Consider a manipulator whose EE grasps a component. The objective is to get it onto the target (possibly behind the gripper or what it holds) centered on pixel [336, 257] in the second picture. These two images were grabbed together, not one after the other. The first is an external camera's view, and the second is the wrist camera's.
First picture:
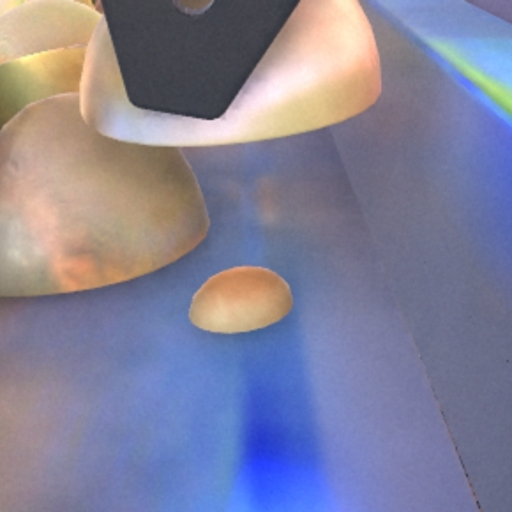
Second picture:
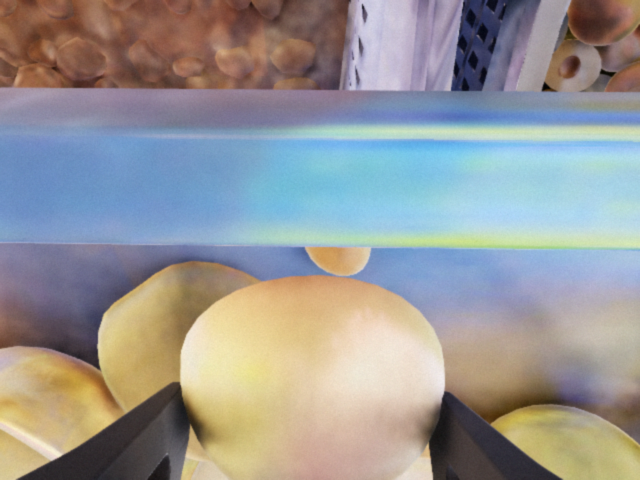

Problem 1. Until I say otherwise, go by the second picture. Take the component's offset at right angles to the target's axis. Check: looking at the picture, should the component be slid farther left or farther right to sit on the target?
Farther right
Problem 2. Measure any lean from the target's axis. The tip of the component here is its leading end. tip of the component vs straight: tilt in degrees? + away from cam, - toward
-2°
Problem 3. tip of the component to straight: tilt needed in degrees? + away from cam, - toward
+2°
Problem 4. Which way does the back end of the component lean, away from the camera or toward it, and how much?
Away from the camera, 2 degrees.
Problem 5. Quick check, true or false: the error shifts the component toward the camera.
False
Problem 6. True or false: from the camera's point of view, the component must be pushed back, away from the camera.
False
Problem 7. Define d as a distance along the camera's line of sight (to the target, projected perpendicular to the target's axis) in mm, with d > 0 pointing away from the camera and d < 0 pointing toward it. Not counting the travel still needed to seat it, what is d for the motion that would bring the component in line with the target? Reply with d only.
-3
